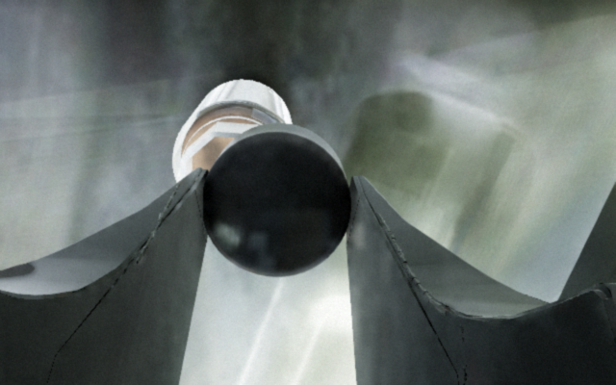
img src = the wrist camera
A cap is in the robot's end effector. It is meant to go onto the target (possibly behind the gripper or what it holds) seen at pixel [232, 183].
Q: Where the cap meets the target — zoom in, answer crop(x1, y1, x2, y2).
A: crop(50, 5, 430, 385)
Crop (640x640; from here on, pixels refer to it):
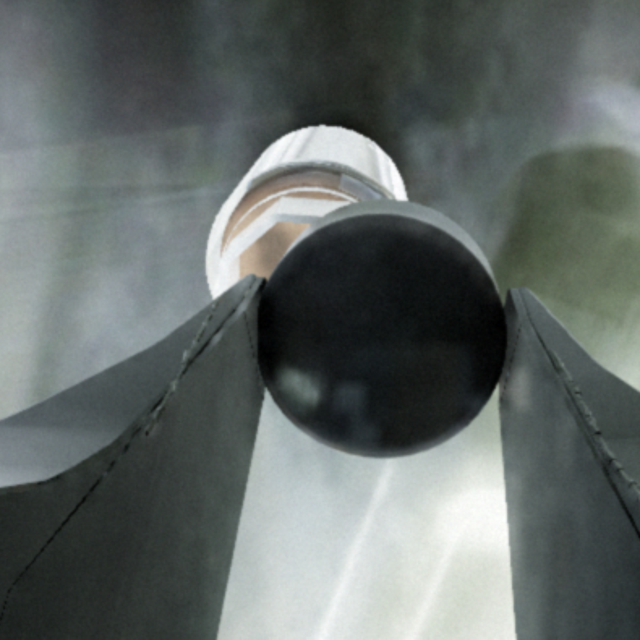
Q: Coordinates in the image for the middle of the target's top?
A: (307, 300)
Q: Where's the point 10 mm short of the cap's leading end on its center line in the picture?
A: (382, 327)
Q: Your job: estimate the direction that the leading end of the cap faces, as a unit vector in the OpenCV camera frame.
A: [-0.01, -0.22, 0.97]
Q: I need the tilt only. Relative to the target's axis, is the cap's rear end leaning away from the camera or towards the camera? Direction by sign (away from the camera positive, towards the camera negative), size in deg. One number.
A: -4
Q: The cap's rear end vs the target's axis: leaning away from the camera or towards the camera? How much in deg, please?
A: 4° towards
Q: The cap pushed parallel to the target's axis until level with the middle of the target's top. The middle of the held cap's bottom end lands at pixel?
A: (383, 298)
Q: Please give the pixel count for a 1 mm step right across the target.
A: 6.0
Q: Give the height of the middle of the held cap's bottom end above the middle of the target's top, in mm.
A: 8.5
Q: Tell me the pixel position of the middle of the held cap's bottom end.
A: (385, 312)
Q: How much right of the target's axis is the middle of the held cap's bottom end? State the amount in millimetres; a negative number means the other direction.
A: 12.9
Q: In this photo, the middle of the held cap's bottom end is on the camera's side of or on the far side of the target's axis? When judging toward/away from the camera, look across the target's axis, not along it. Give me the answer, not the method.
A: Camera's side
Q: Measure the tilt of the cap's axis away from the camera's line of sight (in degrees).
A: 13
